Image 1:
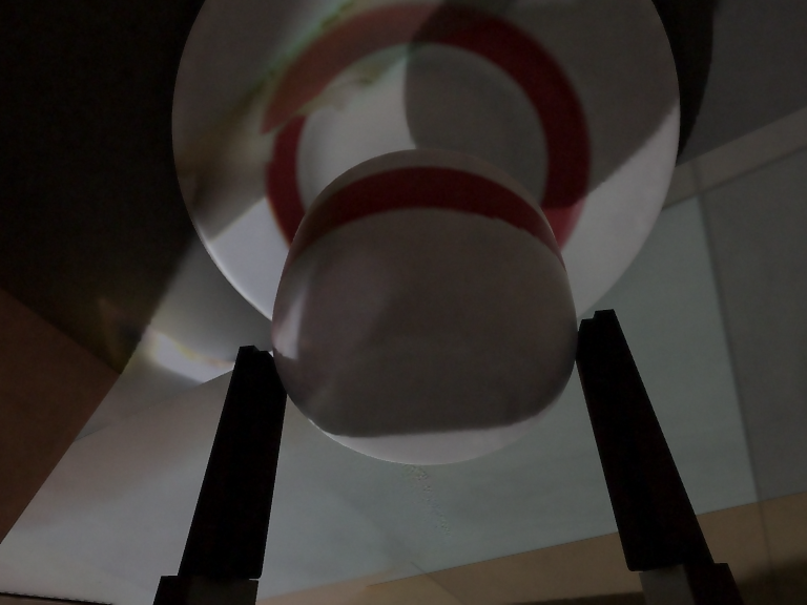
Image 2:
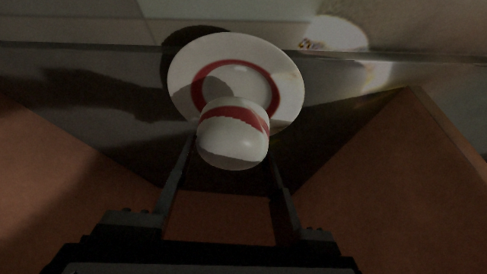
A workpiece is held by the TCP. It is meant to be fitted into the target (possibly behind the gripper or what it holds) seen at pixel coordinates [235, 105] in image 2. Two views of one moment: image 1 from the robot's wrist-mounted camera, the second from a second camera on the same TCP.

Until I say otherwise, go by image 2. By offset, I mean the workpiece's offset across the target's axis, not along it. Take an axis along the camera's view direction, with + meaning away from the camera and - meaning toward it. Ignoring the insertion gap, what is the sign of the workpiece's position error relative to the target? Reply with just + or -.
-

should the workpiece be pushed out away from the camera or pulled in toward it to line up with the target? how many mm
pushed out away from the camera, 7 mm

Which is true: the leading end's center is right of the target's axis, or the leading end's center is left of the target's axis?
Right

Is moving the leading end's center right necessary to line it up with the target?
No

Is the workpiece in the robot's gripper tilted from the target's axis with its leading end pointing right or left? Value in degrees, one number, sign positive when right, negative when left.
-1.2
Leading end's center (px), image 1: (422, 273)
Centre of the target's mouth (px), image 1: (421, 202)
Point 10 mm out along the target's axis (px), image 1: (421, 215)
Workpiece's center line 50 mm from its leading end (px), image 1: (421, 404)
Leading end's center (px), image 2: (235, 121)
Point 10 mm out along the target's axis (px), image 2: (234, 111)
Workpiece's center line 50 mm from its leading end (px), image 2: (230, 161)
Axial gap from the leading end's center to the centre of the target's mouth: 33 mm
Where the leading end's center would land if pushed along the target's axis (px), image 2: (238, 101)
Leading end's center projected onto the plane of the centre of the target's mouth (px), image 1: (421, 222)
